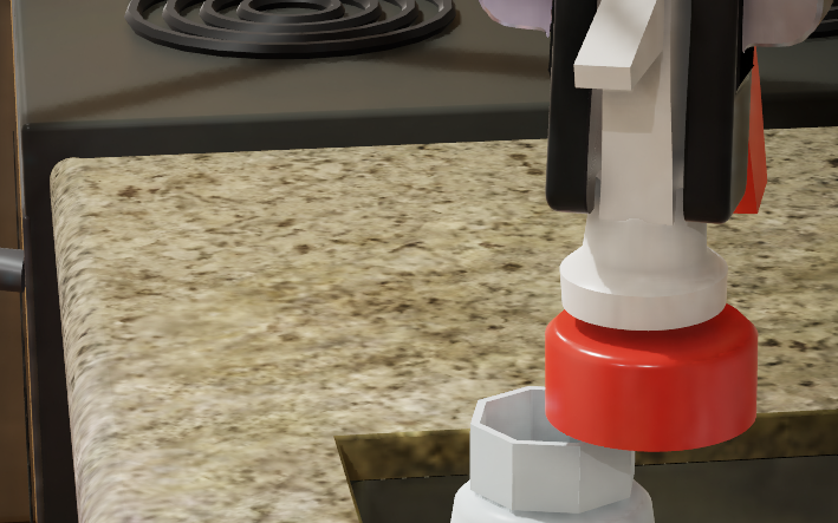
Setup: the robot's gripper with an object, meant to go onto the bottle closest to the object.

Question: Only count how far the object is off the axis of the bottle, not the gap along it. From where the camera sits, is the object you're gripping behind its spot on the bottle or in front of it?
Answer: In front
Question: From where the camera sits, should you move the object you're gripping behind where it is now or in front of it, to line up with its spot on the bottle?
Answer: Behind
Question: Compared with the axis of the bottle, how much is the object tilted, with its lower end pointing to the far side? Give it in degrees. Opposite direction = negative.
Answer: 1
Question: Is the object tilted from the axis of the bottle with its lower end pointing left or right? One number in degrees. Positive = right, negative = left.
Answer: 1
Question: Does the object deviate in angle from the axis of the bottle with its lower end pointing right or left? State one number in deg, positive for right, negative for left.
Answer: 1
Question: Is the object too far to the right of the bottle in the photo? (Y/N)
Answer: Y
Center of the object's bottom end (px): [650, 411]
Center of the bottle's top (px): [553, 415]
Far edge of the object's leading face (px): [649, 373]
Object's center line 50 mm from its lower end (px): [653, 104]
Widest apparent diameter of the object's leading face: 210 px
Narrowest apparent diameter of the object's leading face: 78 px
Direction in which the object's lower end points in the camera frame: [0.02, 0.94, 0.34]
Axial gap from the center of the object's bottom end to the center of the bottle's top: 5.1 mm
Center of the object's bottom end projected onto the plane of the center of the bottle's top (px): [650, 441]
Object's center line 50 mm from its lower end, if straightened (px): [656, 103]
